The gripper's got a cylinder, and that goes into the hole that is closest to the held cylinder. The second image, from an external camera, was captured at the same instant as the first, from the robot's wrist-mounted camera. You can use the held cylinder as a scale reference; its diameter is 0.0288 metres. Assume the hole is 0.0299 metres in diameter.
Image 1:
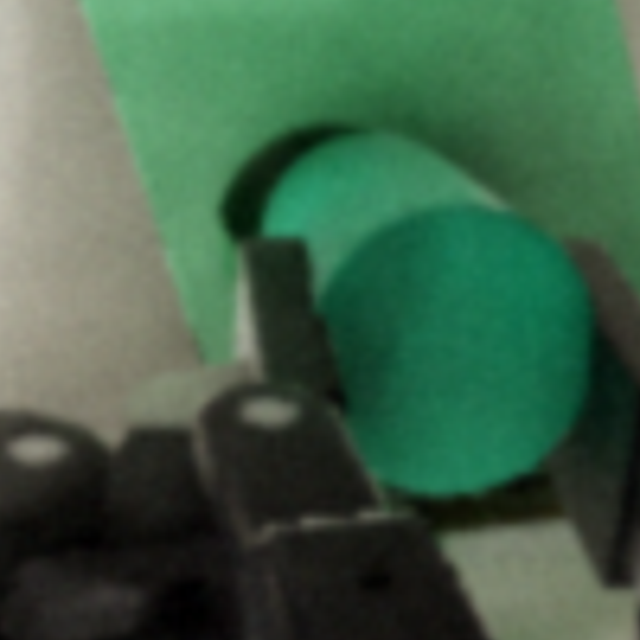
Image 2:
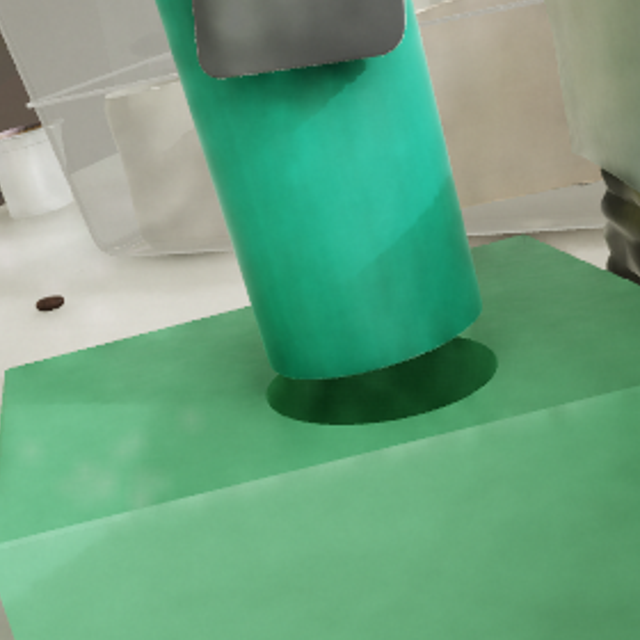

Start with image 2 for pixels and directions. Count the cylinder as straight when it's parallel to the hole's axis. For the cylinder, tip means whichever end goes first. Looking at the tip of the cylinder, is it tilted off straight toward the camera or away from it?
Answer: Toward
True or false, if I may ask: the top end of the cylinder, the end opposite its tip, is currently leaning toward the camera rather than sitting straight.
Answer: False
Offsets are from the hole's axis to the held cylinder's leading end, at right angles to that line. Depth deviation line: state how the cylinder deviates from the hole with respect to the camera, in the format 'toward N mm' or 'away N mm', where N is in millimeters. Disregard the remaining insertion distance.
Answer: away 5.1 mm
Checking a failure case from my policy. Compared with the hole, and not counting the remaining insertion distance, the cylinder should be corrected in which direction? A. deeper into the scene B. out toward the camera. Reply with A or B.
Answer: B
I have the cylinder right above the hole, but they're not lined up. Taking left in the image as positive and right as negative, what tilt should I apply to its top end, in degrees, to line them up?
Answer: -7°
